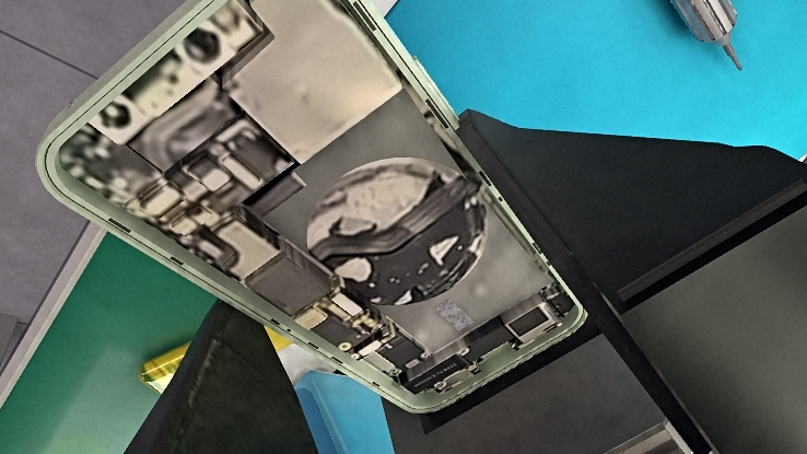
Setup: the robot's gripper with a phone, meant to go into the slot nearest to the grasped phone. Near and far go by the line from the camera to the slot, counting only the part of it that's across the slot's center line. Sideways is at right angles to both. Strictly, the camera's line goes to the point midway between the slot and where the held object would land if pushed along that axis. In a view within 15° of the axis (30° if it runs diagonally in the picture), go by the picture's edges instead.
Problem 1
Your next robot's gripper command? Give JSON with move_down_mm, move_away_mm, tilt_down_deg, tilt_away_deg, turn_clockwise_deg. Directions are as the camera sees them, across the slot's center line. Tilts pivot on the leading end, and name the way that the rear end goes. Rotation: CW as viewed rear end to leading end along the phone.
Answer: {"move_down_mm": 0.5, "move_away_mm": -2.5, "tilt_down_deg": -1, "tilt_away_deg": 0, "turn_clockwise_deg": -1}
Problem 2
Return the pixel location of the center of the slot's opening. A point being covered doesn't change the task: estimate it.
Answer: (508, 372)
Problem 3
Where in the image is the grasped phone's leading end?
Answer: (502, 364)
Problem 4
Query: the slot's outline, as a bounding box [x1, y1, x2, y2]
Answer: [417, 307, 609, 435]
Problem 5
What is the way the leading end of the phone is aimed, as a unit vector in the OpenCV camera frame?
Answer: [0.54, 0.55, 0.63]
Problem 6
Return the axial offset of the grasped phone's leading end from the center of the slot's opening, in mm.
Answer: 2 mm
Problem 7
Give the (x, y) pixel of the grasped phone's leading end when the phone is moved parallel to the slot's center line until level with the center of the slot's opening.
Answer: (504, 366)
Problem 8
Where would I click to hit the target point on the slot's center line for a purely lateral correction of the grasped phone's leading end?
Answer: (505, 369)
